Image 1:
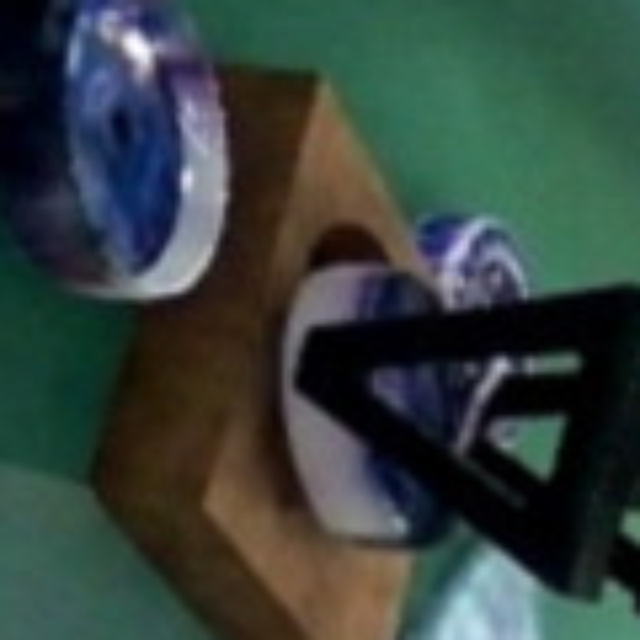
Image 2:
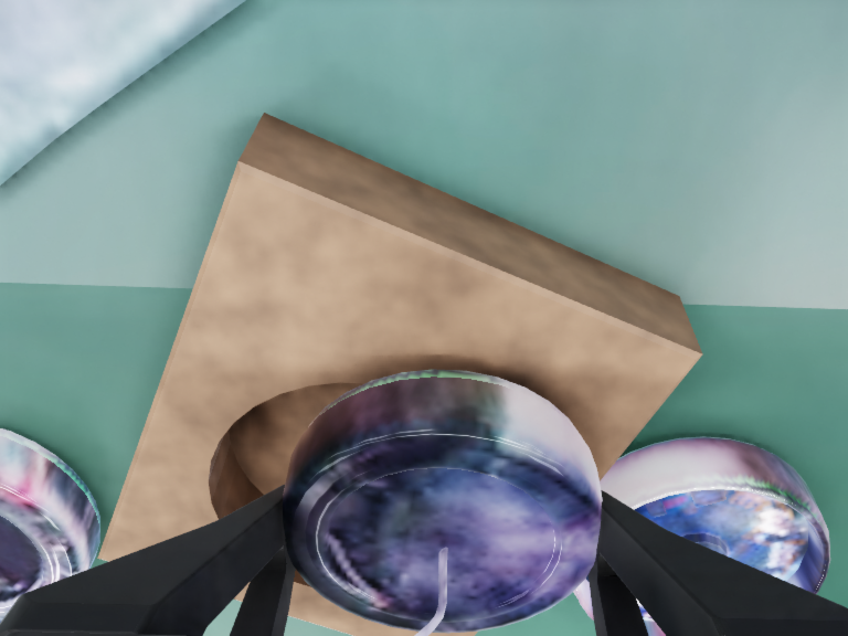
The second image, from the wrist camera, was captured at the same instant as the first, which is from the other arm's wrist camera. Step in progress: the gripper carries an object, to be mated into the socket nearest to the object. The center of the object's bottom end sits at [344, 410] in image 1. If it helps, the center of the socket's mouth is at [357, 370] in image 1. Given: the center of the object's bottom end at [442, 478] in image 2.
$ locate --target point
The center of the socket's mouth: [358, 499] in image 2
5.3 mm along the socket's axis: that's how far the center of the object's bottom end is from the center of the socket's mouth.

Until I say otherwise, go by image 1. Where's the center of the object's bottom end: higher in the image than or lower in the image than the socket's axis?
Lower

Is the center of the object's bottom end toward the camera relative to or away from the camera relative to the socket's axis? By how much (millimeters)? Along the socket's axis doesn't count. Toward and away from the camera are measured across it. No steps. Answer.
Toward, 20.6 mm

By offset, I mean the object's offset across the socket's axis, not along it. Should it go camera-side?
No.

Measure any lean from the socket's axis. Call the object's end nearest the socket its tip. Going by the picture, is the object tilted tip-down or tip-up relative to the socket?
tip-down
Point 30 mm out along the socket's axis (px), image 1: [491, 380]
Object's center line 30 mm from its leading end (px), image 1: [482, 412]
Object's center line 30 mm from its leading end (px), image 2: [439, 603]
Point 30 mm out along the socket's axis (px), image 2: [343, 613]
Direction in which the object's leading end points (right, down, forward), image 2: [0.03, -0.61, 0.79]
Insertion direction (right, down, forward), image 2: [0.03, -0.56, 0.83]
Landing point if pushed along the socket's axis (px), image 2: [442, 461]
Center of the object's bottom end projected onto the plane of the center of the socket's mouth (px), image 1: [320, 408]
